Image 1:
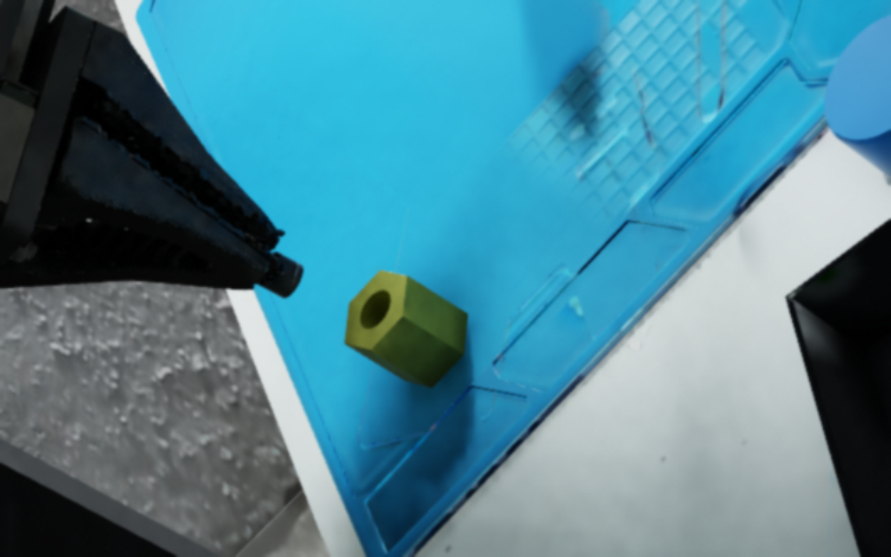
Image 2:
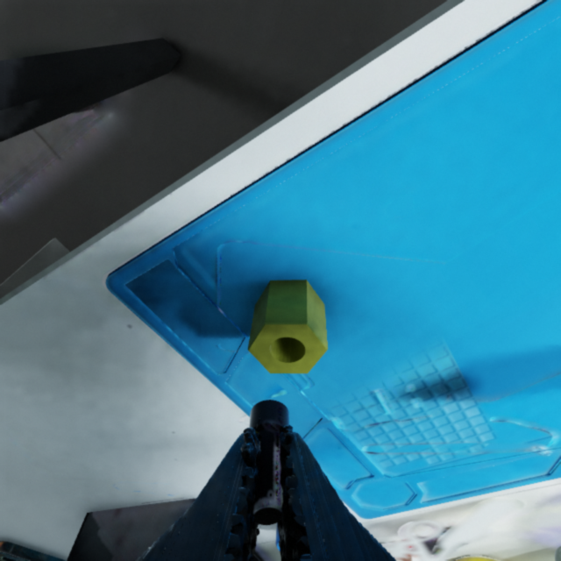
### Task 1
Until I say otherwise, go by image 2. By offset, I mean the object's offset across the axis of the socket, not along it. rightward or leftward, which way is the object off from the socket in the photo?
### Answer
leftward
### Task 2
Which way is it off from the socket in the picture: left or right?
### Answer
Left
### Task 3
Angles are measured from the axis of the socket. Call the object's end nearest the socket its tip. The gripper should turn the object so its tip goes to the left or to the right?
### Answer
So the tip goes to the right.
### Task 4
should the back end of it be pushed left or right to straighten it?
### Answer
left
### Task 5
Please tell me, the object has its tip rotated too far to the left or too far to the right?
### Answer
Too far to the left.
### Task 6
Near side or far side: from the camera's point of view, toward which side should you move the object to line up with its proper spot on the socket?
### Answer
Far side
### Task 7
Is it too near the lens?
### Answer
Yes
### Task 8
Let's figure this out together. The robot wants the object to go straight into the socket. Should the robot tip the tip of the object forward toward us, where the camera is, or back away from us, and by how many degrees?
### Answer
Forward toward us, 10 degrees.
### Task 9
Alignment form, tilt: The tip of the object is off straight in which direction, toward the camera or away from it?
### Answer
The tip is off straight by 10° away from the camera.
